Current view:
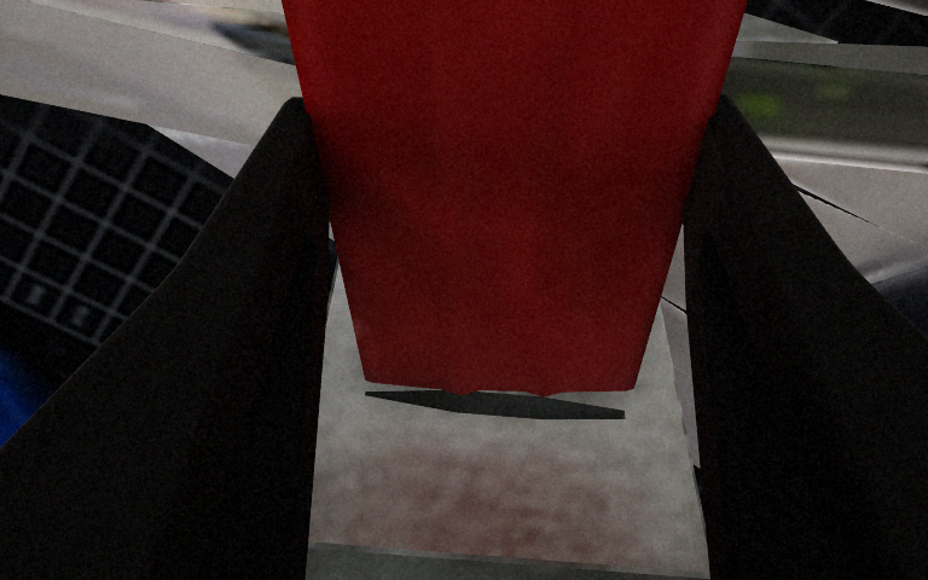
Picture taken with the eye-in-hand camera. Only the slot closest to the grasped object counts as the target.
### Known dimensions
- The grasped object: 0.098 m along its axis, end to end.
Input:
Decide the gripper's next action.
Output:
Swing the grasped object's rear end 3 degrees right and 25 degrees to the far side, pivoting on its leading end. Move the grasped object 4 mm to the far side. Then slide it straight in.

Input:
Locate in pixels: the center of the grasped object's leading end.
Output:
[499, 383]

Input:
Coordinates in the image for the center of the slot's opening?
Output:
[495, 404]

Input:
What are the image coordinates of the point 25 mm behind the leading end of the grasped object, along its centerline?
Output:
[501, 310]

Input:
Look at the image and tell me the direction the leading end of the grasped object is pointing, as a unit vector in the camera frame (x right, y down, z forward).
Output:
[0.01, 0.49, 0.87]

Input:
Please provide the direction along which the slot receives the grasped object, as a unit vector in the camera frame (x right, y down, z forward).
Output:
[-0.09, 0.81, 0.58]

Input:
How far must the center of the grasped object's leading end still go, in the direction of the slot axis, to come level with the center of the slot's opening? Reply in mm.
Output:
8 mm

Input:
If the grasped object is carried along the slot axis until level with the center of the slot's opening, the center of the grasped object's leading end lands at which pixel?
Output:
[493, 421]
